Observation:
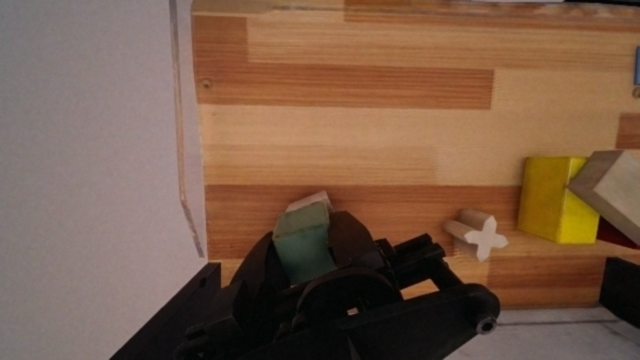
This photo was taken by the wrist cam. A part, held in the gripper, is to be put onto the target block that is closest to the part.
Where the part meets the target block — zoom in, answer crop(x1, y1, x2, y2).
crop(240, 150, 380, 290)
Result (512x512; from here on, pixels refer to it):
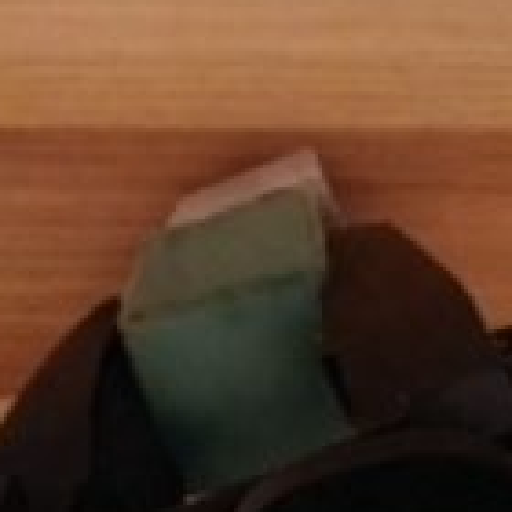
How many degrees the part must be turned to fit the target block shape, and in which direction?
6° counterclockwise
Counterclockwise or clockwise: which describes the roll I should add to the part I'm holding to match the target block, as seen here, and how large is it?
Counterclockwise, 6°.
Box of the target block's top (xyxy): [158, 168, 380, 383]
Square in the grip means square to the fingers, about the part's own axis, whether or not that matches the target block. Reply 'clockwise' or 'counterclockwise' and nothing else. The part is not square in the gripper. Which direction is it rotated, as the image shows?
clockwise
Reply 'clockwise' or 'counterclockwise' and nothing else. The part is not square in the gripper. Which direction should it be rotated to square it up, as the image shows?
counterclockwise
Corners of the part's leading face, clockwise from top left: (143, 231), (309, 186), (353, 339), (196, 381)
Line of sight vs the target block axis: 18°
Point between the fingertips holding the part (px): (248, 319)
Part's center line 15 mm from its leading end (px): (250, 333)
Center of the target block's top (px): (271, 277)
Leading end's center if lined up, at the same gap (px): (271, 282)
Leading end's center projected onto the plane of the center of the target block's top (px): (251, 281)
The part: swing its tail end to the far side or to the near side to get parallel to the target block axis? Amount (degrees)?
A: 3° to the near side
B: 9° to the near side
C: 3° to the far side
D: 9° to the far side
B
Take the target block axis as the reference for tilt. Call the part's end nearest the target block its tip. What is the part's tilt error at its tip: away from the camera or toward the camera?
The tip is off by 9° toward the camera.
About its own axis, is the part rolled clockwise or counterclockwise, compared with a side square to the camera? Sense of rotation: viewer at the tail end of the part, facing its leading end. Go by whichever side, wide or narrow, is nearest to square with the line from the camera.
Counterclockwise
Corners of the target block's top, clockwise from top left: (158, 233), (320, 168), (380, 320), (222, 383)
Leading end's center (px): (251, 286)
